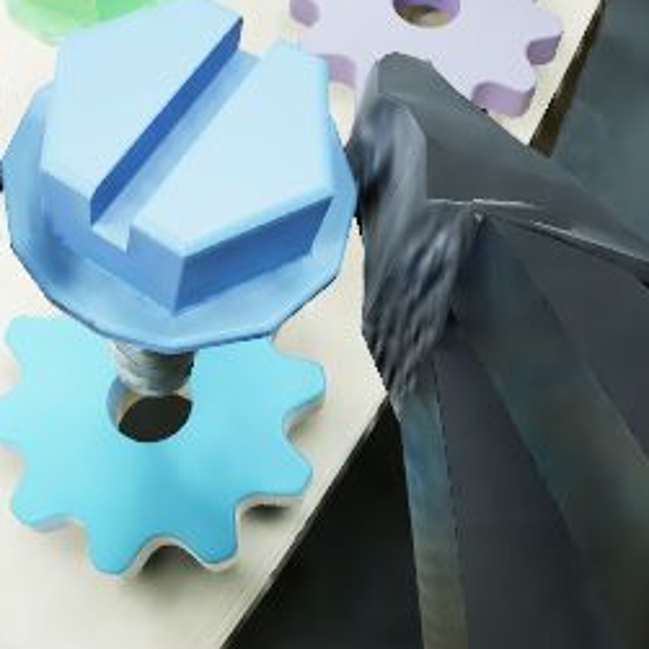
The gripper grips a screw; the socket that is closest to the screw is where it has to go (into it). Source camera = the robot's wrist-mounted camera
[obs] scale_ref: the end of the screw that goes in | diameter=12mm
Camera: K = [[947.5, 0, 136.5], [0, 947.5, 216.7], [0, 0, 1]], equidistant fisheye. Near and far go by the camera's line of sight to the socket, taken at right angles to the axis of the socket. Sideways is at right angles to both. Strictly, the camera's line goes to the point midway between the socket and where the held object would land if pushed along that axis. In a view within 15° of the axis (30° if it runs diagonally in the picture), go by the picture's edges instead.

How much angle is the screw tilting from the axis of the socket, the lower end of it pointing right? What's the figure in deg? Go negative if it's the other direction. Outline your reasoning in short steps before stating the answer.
Lower end at [154, 361]
50 mm back along its center line: [188, 169]
If it were straight, that would be at [79, 173]
The difference has a component of 100.7 px right
At about 10.86 px/mm, that's 100.7 / 10.86 = 9.3 mm
Its upper end leans asin(9.3 / 50) = 11° that way, so its lower end points left
Final answer: -11
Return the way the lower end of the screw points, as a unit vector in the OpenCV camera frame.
[-0.05, 0.49, 0.87]
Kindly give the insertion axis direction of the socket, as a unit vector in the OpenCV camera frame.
[0.15, 0.48, 0.86]
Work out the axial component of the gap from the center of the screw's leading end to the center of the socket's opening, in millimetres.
14.3 mm
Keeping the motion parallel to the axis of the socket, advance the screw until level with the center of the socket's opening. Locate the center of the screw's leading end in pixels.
[167, 393]
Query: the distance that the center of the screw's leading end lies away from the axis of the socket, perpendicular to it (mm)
2.9 mm
